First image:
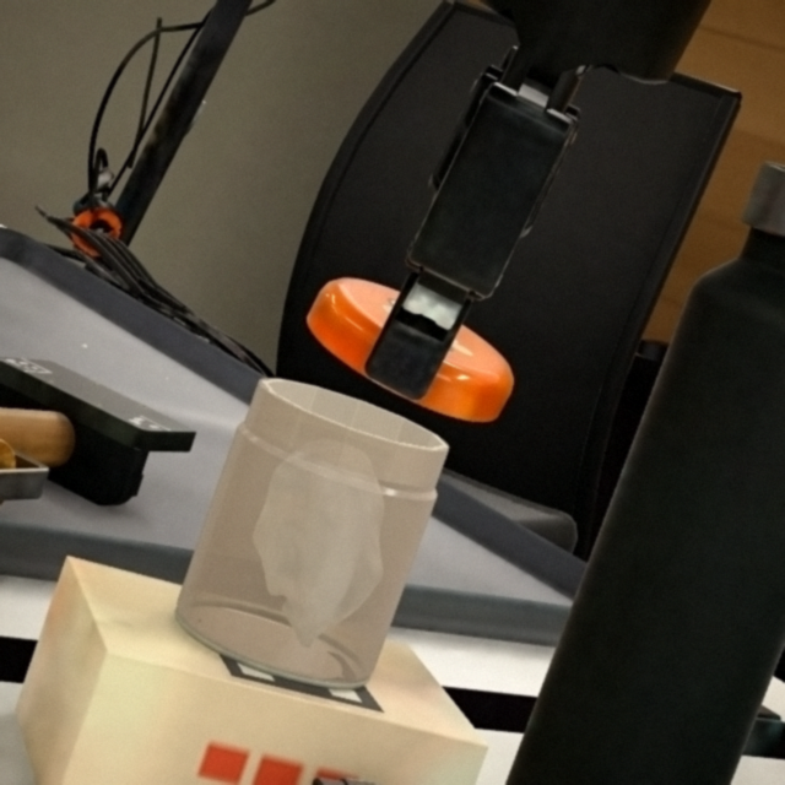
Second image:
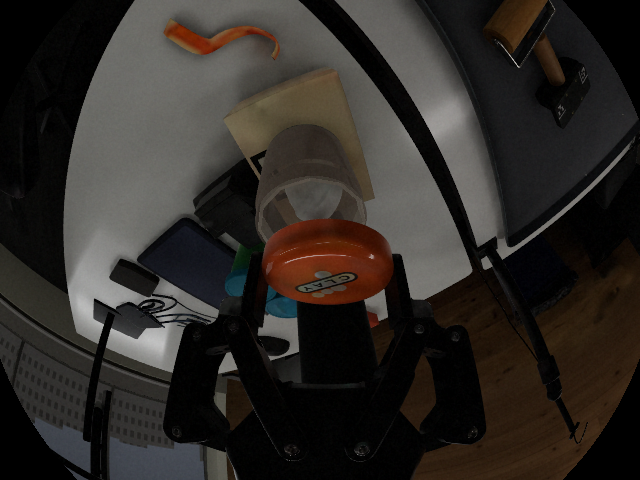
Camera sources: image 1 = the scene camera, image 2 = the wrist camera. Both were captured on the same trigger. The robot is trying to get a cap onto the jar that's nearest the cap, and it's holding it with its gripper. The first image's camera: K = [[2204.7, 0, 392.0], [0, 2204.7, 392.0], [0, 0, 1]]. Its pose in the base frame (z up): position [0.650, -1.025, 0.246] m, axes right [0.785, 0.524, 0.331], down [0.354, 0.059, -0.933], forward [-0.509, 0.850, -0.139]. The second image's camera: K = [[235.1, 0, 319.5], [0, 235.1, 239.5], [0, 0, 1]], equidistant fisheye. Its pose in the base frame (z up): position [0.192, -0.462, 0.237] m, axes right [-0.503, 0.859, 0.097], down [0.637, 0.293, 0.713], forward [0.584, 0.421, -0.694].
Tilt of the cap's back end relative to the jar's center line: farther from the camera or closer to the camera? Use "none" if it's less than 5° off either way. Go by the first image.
closer

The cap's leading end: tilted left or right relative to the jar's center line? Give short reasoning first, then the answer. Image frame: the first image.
Leading end at x=402, y=366
10 mm back along its center line: x=416, y=340
If it were straight, that would be at x=412, y=338
The difference has a component of 4.2 px right
At about 3.0 px/mm, that's 4.2 / 3.0 = 1.4 mm
Its back end leans asin(1.4 / 10) = 8° that way, so its leading end points left
So: left

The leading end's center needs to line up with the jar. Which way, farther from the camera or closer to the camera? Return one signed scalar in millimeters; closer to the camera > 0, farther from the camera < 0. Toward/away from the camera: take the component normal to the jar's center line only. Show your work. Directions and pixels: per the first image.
The first image: leading end at x=402, y=366, jar at x=355, y=413
The second image: leading end at x=327, y=259, jar at x=312, y=225
Let g be the gap along the axis, d the offset away from the first image's camera, and s the offset to the right in the first image
s ≈ 9.6 mm
In the first image it looks 20.1 mm out along the axis: 0.99 g + 0.15 d = 20.1
In the second image it looks 6.6 mm across the axis (right is positive): 1.0 d - 0.04 s = 6.6
Solving: g = 19.2 mm, d = 7.0 mm
So: 7.0

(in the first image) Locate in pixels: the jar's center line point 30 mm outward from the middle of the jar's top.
x=385, y=328

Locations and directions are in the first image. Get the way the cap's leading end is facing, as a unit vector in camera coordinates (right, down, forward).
[-0.45, 0.85, 0.26]

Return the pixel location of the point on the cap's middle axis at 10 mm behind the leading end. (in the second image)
x=327, y=275

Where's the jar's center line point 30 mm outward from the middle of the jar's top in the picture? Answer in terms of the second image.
x=316, y=265

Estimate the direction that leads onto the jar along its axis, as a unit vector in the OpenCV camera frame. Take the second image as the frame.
[-0.10, -0.71, 0.69]

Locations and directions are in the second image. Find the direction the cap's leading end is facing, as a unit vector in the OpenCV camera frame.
[0.03, -0.81, 0.59]

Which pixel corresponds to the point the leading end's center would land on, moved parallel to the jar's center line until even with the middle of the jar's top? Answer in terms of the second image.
x=324, y=236

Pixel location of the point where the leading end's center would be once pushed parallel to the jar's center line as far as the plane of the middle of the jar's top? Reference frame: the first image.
x=383, y=420
